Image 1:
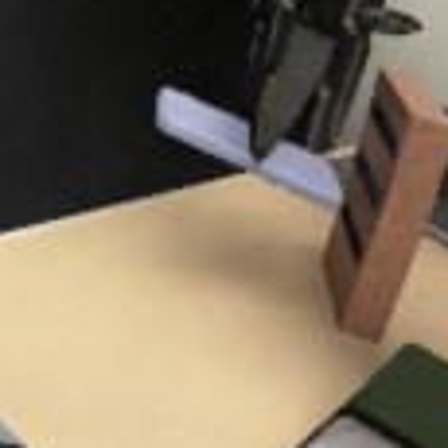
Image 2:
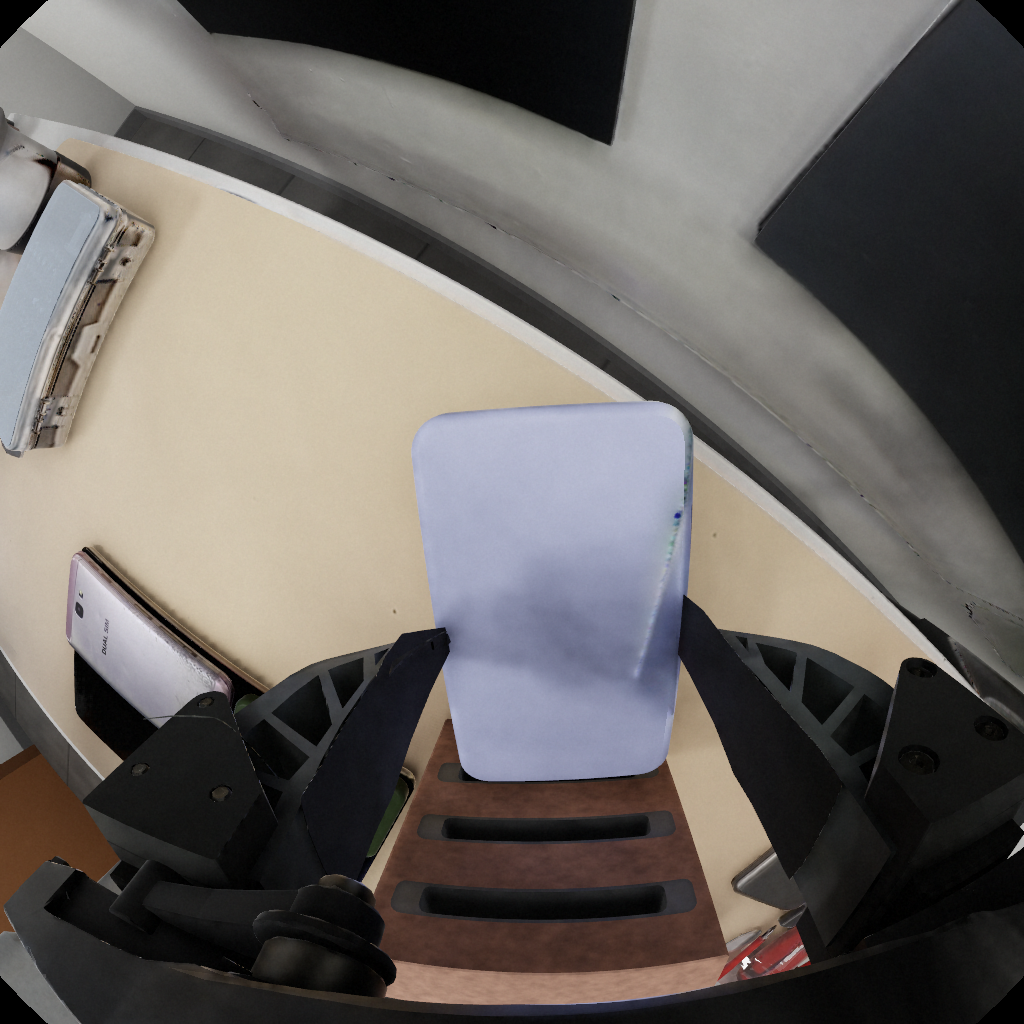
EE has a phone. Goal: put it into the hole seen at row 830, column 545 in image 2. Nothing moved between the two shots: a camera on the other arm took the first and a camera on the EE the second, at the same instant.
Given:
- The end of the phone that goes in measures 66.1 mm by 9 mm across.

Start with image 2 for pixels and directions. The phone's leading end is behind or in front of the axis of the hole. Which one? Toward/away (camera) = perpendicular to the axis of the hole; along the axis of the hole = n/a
behind

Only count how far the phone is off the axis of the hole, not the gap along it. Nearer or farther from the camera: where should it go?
nearer

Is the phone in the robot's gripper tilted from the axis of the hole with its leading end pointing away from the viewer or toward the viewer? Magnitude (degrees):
away, 10°

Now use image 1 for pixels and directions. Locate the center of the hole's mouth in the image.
(367, 179)

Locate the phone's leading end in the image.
(335, 188)

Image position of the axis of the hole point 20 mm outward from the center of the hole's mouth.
(335, 169)

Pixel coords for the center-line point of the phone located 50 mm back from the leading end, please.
(260, 151)

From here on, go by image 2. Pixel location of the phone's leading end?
(564, 773)

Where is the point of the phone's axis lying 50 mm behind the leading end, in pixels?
(561, 649)

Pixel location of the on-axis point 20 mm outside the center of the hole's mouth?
(543, 785)

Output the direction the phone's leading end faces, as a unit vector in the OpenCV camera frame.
[0.07, 0.96, 0.28]

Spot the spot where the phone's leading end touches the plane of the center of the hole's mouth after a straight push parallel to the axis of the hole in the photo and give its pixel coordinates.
(564, 805)

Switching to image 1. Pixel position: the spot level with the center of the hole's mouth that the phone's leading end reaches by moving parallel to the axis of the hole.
(359, 195)

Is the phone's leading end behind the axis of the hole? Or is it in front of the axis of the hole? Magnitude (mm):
behind, 9.9 mm

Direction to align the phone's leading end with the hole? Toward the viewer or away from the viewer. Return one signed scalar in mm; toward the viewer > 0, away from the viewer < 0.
+9.9
